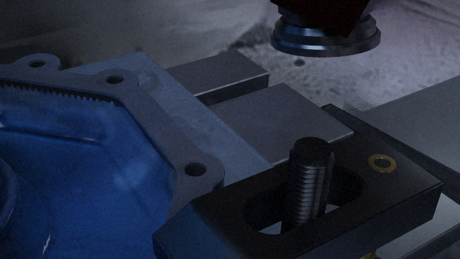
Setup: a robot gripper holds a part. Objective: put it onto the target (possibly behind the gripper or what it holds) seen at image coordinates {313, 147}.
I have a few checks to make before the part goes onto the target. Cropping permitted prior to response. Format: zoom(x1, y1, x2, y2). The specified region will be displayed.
zoom(190, 0, 420, 230)
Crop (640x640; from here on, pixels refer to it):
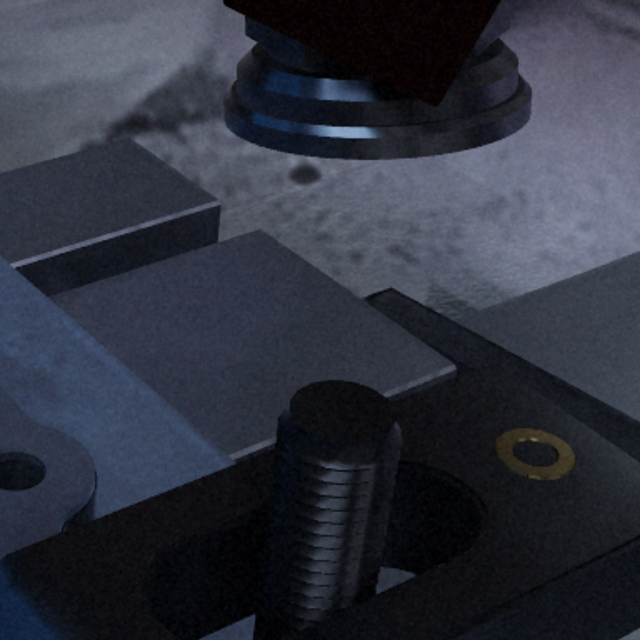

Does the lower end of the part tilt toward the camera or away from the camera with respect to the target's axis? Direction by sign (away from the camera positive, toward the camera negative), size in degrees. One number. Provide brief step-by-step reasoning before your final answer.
If it were straight, the part would be seen about 65° from end-on
It's seen about 73° from end-on
Its rear end leans 73 - 65 = 8° away from the camera, so its lower end points toward the camera
Answer: -8

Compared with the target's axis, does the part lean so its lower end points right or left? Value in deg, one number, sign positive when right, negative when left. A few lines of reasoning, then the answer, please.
Lower end at (375, 111)
10 mm back along its center line: (375, 18)
If it were straight, that would be at (387, 22)
The difference has a component of 12.2 px left
At about 9.83 px/mm, that's 12.2 / 9.83 = 1.2 mm
Its rear end leans asin(1.2 / 10) = 7° that way, so its lower end points right
Answer: 7

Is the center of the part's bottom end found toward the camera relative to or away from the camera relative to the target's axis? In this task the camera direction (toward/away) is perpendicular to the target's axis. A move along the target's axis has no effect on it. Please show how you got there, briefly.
Lower end at (375, 111), target at (342, 410)
Gap along the axis ≈ 36.6 mm
Pushed straight on, it lands at (336, 391)
Its miss has a component of 18.4 px away from the camera
Scale that way ≈ 4.89 px/mm
Offset = 18.4 / 4.89 = 3.8 mm
Answer: Away
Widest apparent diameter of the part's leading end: 307 px
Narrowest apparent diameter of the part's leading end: 88 px
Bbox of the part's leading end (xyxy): [224, 71, 531, 159]
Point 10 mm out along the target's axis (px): (352, 340)
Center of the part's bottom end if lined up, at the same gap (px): (383, 128)
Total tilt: 11°
